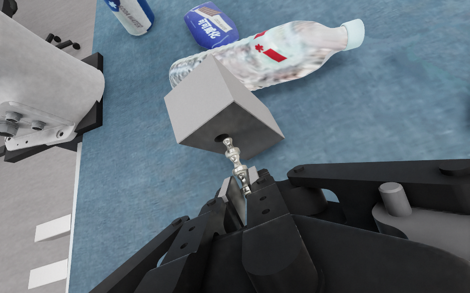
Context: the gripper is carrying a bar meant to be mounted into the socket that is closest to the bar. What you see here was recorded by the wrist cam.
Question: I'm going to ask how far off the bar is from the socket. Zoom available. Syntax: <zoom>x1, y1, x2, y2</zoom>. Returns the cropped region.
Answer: <zoom>160, 100, 260, 200</zoom>
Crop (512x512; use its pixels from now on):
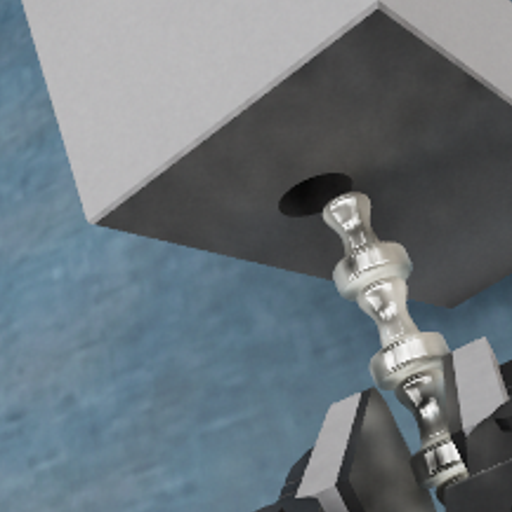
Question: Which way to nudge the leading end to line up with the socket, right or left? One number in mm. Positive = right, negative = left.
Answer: -4
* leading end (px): (342,200)
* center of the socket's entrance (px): (316,195)
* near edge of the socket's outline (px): (308,178)
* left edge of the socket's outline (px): (279,210)
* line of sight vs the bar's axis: 64°
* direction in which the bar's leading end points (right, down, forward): [-0.36, -0.84, 0.40]
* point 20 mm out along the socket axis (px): (359,301)
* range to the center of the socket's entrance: 15.7 cm
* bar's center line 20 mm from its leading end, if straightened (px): (388,307)
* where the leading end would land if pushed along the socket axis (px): (336,185)
